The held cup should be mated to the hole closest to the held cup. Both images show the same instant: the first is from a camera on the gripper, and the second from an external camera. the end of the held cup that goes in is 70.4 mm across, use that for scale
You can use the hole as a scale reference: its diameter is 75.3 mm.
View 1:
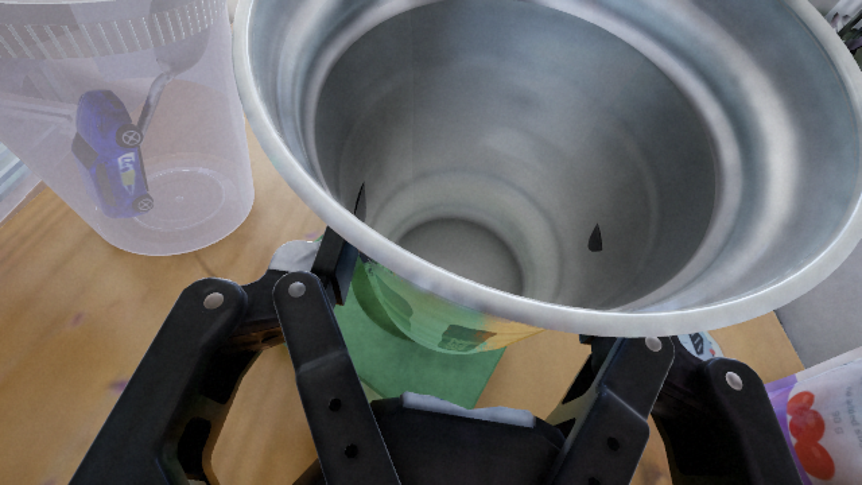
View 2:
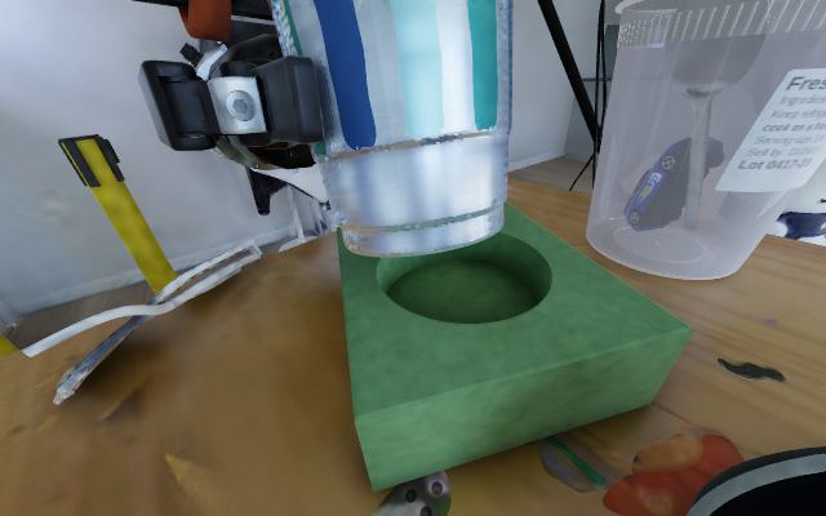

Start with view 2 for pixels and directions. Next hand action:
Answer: Swing the held cup's rear end 7° right and 13° to the near side, pivoting on its lower end. Shift the held cup 16.2 mm right. Then slide it straight in.

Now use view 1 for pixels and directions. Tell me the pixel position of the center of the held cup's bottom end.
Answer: (452, 280)

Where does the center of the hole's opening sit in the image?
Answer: (425, 273)

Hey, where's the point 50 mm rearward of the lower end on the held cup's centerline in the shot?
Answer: (473, 231)

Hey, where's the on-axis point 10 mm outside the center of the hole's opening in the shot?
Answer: (429, 262)

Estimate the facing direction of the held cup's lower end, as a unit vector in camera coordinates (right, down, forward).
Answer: [-0.08, 0.42, 0.90]

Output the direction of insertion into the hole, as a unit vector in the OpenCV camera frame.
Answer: [-0.19, 0.60, 0.78]

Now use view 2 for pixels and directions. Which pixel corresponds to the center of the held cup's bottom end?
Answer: (423, 232)

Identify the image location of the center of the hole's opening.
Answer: (460, 264)

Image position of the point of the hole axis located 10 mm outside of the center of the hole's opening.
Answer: (461, 244)

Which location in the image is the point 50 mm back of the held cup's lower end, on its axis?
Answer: (404, 102)

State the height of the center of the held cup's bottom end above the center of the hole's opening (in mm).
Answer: 16.2 mm

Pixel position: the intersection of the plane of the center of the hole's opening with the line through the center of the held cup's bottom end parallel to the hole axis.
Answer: (424, 264)

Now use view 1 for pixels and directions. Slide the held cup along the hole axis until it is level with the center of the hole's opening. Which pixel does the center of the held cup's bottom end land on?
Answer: (445, 297)
